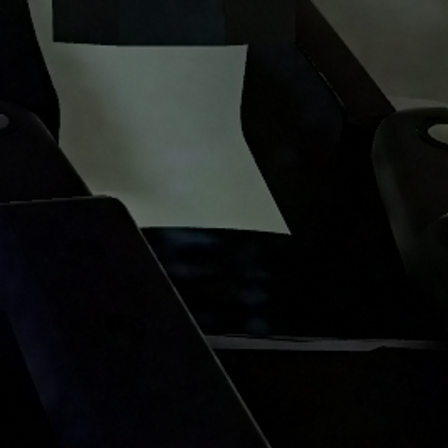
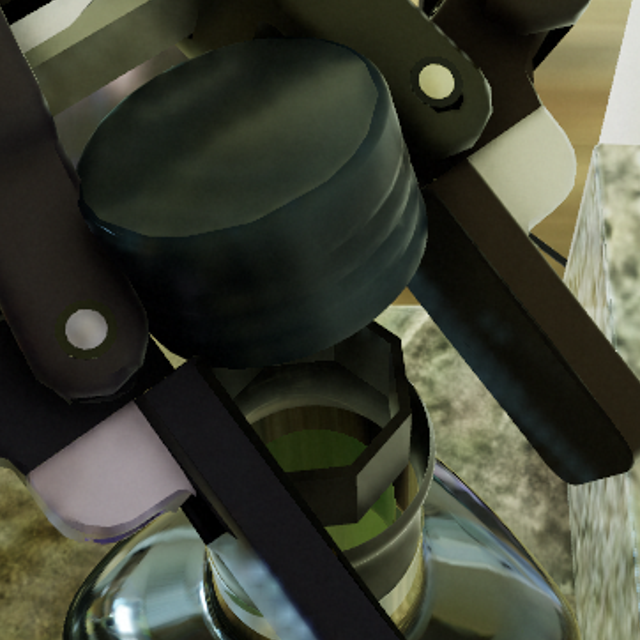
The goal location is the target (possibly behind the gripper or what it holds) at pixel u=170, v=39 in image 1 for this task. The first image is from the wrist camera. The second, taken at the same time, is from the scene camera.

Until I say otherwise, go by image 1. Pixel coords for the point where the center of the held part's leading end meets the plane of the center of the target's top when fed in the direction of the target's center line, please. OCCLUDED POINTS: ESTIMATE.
(186, 40)

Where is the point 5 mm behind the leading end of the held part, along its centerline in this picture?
(193, 299)

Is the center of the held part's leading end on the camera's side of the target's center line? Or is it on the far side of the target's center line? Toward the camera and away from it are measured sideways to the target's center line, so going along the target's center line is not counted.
Camera's side

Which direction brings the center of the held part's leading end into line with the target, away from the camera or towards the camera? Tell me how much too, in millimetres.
Away, 3.1 mm

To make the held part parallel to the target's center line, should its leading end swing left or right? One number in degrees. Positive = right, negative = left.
1.0

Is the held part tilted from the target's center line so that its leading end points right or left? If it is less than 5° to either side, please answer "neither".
neither

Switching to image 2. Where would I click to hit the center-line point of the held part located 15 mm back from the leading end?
(235, 147)

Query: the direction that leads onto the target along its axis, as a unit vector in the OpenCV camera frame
[-0.04, 0.53, 0.85]

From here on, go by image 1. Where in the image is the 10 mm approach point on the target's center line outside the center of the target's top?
(172, 129)

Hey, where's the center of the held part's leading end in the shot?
(191, 251)

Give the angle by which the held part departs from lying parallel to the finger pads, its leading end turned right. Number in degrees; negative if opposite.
1.2

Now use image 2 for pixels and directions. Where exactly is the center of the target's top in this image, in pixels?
(302, 385)

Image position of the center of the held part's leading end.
(282, 256)

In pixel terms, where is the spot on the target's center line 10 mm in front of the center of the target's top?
(299, 343)

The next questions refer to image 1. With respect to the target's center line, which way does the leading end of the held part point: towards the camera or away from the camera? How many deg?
Away, 20.7°

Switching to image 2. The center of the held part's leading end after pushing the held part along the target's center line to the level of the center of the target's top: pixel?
(291, 362)

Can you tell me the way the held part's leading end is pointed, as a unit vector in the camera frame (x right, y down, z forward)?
[0.24, 0.69, 0.68]

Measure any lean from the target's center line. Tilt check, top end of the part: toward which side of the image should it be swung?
Right

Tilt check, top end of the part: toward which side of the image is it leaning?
Left
